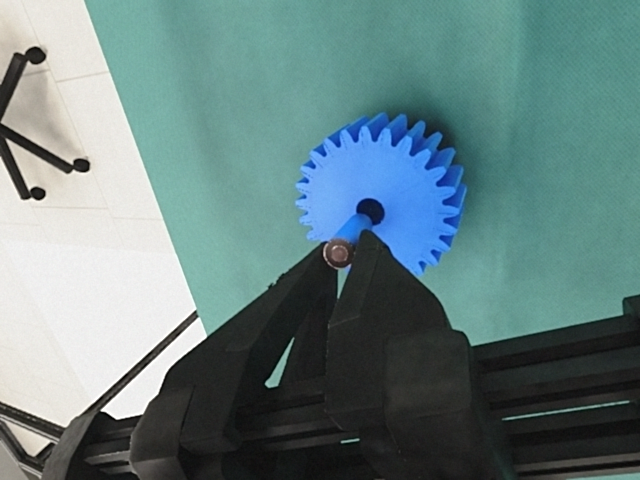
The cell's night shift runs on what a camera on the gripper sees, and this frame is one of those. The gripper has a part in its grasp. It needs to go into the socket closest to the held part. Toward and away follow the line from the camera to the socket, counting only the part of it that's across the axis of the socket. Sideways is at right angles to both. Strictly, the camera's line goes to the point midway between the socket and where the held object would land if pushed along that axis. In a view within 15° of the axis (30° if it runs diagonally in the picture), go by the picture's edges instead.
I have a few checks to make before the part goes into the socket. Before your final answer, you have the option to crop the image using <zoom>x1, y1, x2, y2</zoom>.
<zoom>310, 180, 430, 300</zoom>
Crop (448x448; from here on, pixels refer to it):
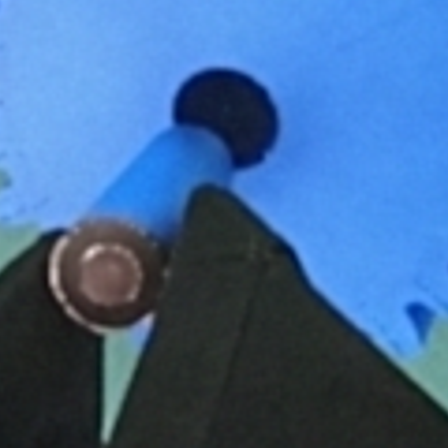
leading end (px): (187, 170)
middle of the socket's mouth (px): (225, 119)
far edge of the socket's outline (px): (197, 155)
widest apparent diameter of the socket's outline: 106 px
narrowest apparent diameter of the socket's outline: 91 px
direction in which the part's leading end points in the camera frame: [0.24, -0.24, 0.94]
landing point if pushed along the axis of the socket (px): (200, 152)
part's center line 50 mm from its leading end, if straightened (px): (29, 380)
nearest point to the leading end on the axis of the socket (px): (212, 136)
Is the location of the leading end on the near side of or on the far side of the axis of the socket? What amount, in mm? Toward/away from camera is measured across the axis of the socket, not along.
far side, 6 mm
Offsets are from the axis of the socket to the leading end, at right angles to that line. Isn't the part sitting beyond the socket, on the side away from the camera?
Yes
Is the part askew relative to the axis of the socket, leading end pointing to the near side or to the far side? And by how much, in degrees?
far side, 18 degrees
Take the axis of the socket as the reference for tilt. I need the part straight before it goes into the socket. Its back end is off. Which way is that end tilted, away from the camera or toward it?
Toward the camera.
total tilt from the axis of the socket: 18 degrees
